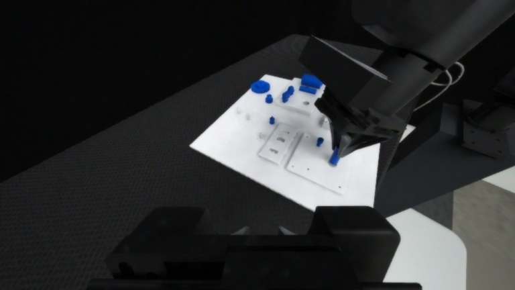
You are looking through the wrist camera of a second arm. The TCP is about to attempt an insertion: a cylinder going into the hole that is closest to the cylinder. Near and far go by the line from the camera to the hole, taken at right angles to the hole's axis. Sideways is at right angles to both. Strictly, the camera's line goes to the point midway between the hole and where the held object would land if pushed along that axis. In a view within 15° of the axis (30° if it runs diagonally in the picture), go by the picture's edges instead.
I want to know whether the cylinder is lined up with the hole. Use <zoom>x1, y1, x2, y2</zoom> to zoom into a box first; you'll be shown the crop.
<zoom>280, 110, 380, 210</zoom>
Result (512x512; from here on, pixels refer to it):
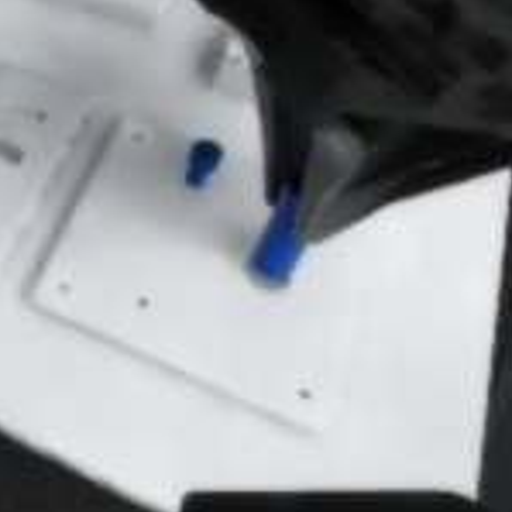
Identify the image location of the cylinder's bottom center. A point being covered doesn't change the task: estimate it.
(272, 263)
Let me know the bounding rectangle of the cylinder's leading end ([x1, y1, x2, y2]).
[250, 245, 294, 280]
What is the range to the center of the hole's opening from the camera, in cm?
34.1 cm
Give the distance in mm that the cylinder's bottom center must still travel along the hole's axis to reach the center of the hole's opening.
5.0 mm
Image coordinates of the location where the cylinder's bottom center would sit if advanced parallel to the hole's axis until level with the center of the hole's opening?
(267, 270)
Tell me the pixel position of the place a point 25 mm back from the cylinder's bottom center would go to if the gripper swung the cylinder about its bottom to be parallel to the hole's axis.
(296, 225)
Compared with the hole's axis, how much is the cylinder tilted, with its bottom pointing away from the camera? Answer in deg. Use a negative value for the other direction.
+3.2
